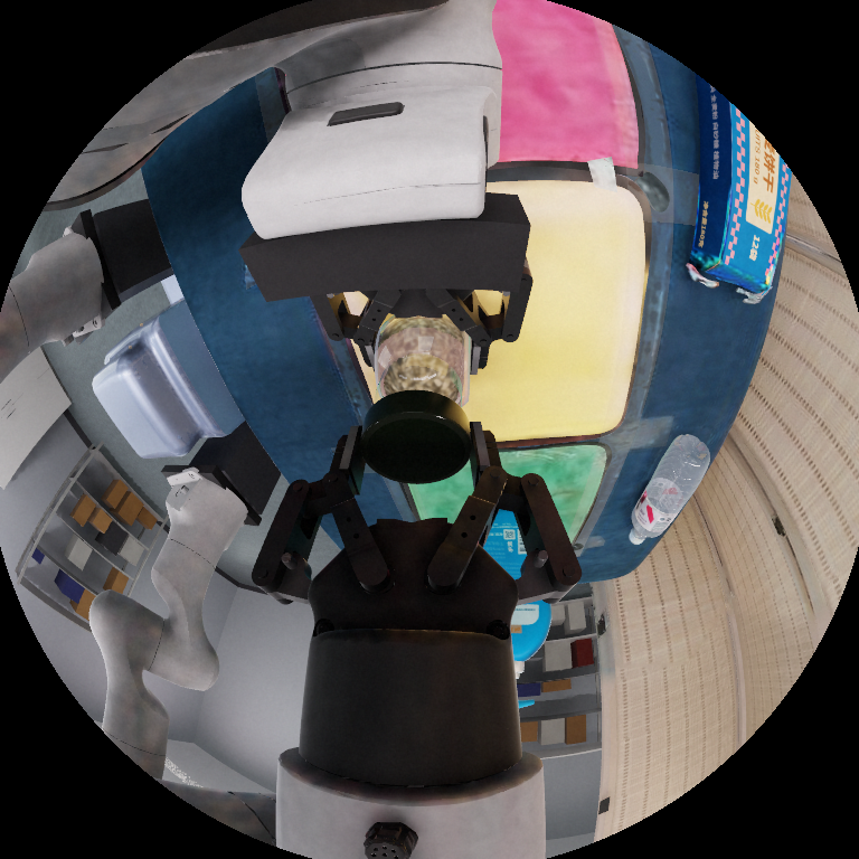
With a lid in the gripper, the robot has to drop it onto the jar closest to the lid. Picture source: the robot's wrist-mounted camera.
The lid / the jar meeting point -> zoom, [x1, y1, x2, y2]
[360, 330, 530, 500]
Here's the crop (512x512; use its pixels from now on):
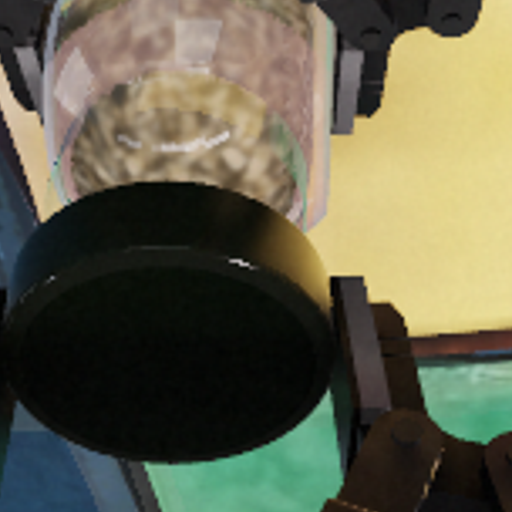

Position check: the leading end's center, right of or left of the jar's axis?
right

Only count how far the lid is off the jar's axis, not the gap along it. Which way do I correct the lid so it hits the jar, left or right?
left

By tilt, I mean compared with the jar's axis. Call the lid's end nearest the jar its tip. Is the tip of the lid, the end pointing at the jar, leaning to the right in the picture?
No

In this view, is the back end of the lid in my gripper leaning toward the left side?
No

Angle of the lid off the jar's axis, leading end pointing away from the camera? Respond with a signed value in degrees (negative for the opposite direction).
-4

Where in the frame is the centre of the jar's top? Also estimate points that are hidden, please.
(178, 195)

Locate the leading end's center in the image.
(169, 303)

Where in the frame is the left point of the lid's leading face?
(10, 286)

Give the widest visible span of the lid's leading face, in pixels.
319 px

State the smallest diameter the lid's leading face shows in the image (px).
222 px

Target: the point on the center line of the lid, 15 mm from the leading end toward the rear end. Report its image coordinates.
(167, 360)

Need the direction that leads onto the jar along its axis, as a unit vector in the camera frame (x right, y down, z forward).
[0.09, -0.66, 0.75]

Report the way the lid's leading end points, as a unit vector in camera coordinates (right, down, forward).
[-0.01, -0.72, 0.69]

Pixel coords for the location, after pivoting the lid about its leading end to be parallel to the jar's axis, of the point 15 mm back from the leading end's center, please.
(160, 355)

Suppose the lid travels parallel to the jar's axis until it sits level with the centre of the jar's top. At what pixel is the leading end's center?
(189, 195)

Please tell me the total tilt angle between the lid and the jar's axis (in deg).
7°
